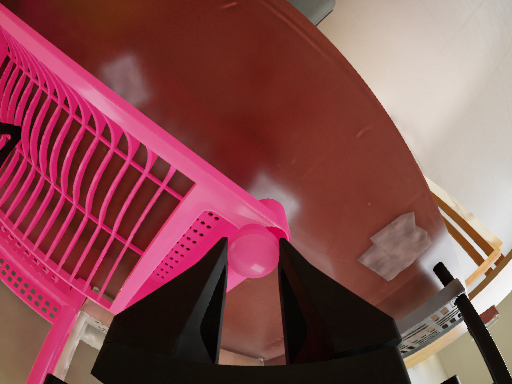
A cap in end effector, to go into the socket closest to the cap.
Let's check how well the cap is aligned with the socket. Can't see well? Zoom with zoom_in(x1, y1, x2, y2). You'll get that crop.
zoom_in(200, 180, 310, 290)
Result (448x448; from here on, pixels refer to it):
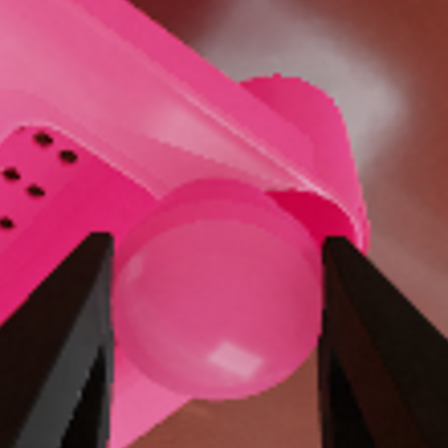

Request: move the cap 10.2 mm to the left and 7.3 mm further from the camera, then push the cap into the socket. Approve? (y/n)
No. That move goes the wrong way. Swing the cap's tail end 14° further from the camera, pivoting on its leading end. Shift the cap 10.2 mm to the right and 7.3 mm further from the camera. Then push it straight in.

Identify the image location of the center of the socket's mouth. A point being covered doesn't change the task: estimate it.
(283, 248)

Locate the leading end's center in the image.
(216, 245)

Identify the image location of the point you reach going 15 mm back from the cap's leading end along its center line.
(216, 296)

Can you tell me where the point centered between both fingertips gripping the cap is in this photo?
(217, 270)

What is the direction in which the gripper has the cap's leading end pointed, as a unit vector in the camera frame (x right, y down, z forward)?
[-0.02, -0.24, 0.97]

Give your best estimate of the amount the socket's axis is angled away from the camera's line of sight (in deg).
41

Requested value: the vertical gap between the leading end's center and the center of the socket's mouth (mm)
7.0

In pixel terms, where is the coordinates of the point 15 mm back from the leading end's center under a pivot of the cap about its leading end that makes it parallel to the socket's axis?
(216, 317)

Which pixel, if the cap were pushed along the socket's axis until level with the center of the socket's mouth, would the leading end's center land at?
(216, 216)
